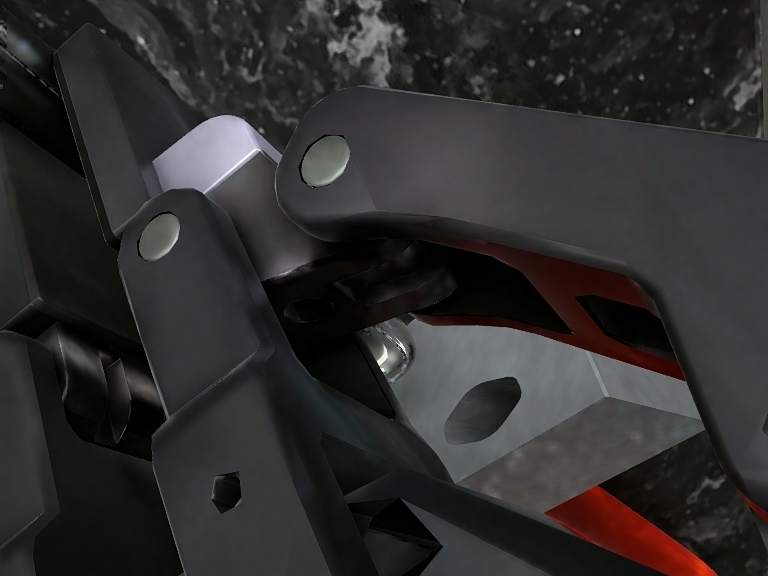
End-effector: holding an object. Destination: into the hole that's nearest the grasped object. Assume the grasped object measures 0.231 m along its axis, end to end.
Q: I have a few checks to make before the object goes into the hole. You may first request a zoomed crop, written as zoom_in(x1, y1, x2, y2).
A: zoom_in(310, 280, 550, 520)
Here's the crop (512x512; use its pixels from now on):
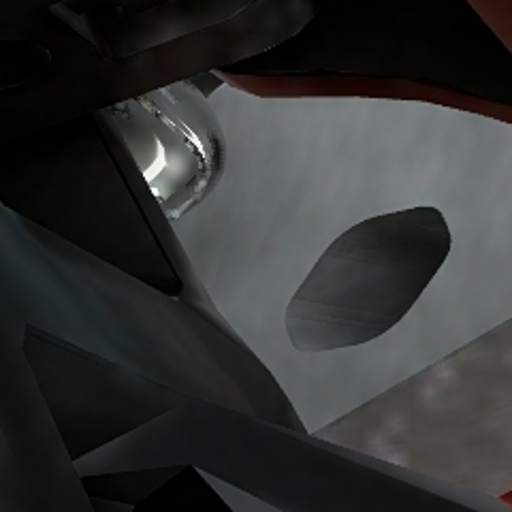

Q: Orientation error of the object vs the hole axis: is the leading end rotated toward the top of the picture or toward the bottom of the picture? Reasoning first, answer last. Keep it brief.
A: Leading end at [174, 205]
10 mm back along its center line: [123, 164]
If it were straight, that would be at [103, 190]
The difference has a component of 28.8 px toward the top of the picture
At about 10.27 px/mm, that's 28.8 / 10.27 = 2.8 mm
Its back end leans asin(2.8 / 10) = 16° that way, so its leading end points toward the bottom of the picture
=> down

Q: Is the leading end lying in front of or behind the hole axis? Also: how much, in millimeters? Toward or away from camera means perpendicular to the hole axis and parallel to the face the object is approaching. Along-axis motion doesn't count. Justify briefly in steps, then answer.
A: Leading end at [174, 205], hole at [364, 280]
Gap along the axis ≈ 18.0 mm
Pushed straight in, it lands at [291, 230]
Its miss has a component of 81.6 px away from the viewer
Scale that way ≈ 7.2 px/mm
Offset = 81.6 / 7.2 = 11.3 mm
=> behind, 11.3 mm

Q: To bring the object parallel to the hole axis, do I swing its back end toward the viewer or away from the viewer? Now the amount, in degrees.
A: away, 9°
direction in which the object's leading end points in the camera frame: [0.51, 0.47, 0.72]
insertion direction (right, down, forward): [0.71, 0.22, 0.67]
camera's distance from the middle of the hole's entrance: 18.4 cm
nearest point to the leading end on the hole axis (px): [247, 258]
